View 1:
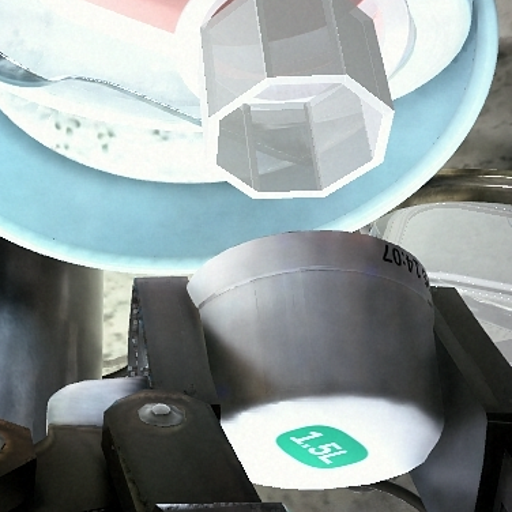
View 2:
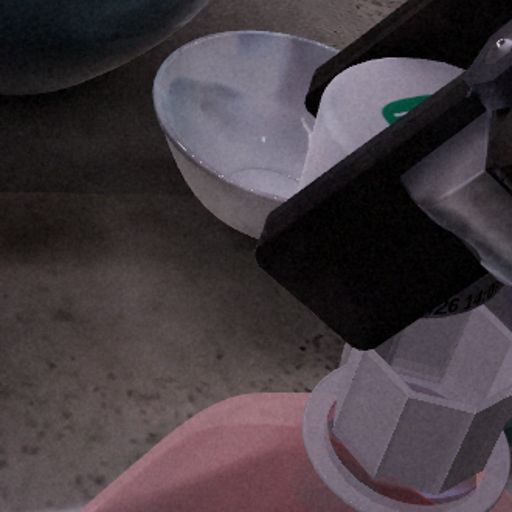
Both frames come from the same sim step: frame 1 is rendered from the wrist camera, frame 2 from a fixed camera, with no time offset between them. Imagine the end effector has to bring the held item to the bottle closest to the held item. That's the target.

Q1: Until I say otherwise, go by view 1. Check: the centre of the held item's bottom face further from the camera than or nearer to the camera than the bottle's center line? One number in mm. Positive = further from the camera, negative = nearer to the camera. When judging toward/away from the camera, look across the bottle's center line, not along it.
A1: 11

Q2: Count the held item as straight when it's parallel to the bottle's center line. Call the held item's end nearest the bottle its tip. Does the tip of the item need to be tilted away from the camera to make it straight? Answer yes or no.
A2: yes

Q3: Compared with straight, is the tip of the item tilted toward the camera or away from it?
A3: The tip is tilted 6° toward the camera.

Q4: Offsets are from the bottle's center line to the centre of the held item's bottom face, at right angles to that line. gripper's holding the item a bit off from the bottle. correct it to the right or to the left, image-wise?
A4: to the right

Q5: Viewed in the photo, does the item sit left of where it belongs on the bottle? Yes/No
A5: Yes

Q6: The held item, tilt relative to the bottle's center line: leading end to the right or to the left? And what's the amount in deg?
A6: Right, 2 deg

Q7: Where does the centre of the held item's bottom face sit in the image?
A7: (304, 292)

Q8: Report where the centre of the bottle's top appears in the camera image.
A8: (297, 140)

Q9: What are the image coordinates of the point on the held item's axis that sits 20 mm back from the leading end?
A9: (320, 432)

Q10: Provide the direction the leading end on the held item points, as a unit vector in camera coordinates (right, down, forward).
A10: [0.05, -0.83, 0.55]

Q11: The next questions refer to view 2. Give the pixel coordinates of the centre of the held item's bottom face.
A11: (402, 242)

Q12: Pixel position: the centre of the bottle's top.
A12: (444, 345)

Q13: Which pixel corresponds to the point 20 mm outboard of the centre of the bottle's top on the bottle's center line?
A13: (488, 245)

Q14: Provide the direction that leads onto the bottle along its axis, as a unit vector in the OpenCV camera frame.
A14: [-0.32, 0.80, 0.51]

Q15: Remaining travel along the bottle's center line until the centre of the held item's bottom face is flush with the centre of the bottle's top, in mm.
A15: 17 mm

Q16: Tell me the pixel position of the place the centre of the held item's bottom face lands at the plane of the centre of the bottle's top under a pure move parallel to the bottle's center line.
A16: (368, 326)

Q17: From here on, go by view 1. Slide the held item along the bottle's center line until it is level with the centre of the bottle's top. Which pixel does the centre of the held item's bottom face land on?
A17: (289, 197)

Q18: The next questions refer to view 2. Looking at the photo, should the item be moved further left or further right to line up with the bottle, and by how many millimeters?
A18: Further right, 11 mm

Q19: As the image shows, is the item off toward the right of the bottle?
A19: No
